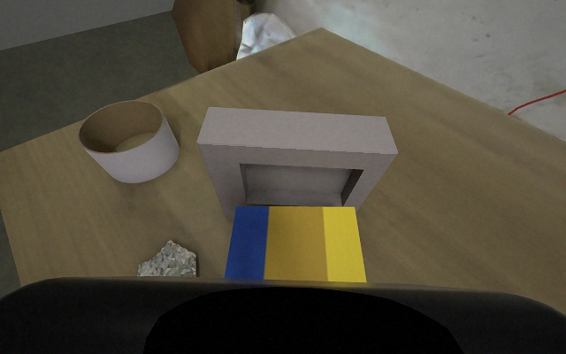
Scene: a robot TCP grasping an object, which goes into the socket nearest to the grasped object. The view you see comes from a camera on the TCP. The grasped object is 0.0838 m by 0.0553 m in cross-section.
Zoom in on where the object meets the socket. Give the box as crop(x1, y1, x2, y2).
crop(190, 120, 400, 330)
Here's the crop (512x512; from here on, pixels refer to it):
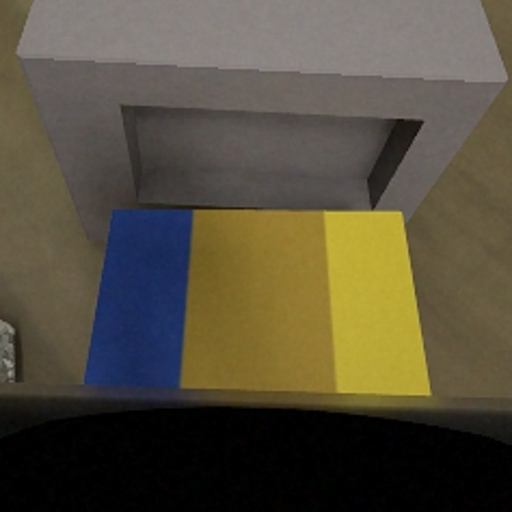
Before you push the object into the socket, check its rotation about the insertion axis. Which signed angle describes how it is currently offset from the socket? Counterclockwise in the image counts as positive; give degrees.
+6°
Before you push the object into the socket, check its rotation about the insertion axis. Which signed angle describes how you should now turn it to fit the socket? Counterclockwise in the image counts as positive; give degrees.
-6°
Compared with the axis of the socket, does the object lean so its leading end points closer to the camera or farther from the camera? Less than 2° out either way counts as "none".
none
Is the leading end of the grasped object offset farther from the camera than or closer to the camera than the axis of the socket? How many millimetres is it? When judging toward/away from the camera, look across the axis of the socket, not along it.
farther, 21.1 mm
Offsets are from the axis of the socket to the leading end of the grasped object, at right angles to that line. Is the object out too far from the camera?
Yes
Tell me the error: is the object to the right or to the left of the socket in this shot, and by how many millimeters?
To the left, 2.6 millimeters
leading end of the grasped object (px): (255, 247)
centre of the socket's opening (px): (263, 166)
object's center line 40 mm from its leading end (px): (254, 377)
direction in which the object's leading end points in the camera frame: [0.04, -0.83, 0.56]
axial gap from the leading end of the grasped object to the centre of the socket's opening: 18.3 mm
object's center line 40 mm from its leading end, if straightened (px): (256, 376)
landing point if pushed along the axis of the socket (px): (255, 198)
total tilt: 2°
